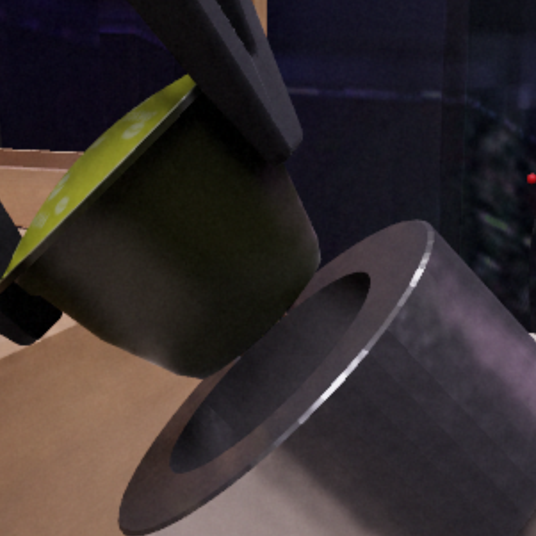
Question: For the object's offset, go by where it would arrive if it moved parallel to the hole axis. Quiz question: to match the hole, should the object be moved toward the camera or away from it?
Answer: Toward it
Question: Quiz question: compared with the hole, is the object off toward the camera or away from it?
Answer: Away from it
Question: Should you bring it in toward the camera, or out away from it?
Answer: In toward the camera
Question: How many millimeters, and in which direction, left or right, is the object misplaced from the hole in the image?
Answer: 5 mm, right
